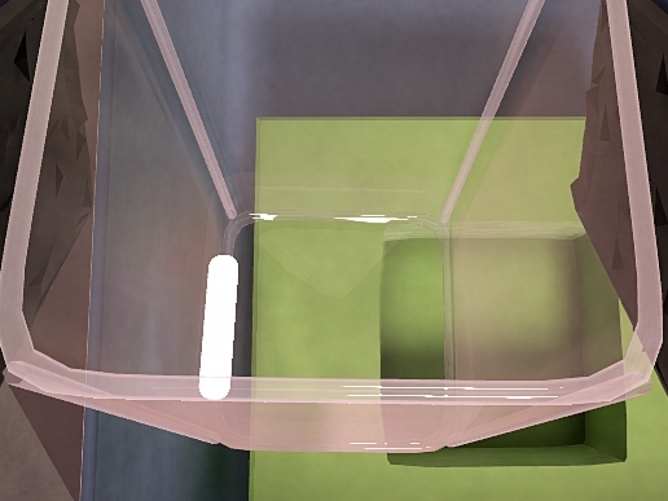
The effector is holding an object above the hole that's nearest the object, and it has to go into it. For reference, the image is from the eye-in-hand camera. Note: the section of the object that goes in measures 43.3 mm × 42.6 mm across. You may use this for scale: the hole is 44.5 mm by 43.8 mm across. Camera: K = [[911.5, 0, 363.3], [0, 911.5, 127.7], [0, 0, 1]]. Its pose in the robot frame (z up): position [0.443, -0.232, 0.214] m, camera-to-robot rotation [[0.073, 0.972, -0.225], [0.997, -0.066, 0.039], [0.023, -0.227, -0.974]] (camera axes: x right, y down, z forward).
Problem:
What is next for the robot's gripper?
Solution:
Swing the object's tail end 11 deg toward the bottom of the picture, pivoting on its leading end. Move the object 30.2 mm to the right and 2.3 mm toward the bottom of the picture. Then push it straight in.
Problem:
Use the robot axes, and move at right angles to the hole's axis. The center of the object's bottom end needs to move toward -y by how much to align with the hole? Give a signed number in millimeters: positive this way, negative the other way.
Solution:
-30.0
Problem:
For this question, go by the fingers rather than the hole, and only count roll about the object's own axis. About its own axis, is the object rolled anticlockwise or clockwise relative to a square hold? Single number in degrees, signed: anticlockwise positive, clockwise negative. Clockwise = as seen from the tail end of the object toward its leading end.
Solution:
-1
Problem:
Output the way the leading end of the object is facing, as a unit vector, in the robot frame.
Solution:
[0.19, -0.02, -0.98]
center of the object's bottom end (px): x=335, y=326
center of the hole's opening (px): x=501, y=340
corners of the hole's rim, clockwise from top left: x=378, y=221, x=613, y=220, x=630, y=465, x=381, y=467
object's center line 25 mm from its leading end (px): x=336, y=290
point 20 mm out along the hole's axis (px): x=522, y=340
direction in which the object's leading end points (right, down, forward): [-0.03, 0.41, 0.91]
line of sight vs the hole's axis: 10 deg
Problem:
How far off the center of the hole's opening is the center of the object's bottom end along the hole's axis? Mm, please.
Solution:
Hard to tell when looking along the axis: about 2 to 20 mm. A side view would help.
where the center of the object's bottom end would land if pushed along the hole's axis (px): x=336, y=327
